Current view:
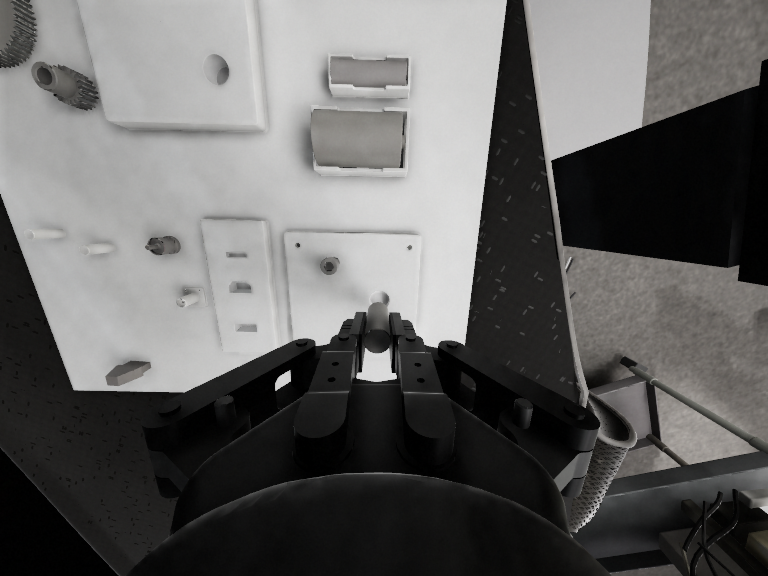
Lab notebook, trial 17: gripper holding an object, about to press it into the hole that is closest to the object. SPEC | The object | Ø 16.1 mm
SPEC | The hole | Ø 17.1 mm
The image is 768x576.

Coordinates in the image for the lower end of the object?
[378, 311]
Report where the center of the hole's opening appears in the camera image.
[379, 300]
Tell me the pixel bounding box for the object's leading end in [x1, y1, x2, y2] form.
[367, 301, 388, 321]
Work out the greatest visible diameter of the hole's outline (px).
20 px
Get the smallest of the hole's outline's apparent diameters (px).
19 px
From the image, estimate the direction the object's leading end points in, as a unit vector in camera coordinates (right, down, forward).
[-0.01, -0.26, 0.97]
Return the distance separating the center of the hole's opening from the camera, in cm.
20.7 cm
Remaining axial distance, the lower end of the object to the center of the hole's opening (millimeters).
Hard to tell at this size: probably 8 to 30 mm. A closer look would help.
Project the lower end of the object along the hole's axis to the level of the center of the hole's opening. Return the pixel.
[378, 303]
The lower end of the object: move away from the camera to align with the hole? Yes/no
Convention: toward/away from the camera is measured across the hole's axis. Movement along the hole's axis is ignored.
No
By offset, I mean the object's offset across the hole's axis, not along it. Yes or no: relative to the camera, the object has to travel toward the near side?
Yes
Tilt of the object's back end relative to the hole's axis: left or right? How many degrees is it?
Right, 0.9 degrees
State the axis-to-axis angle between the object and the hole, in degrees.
1.0 degrees
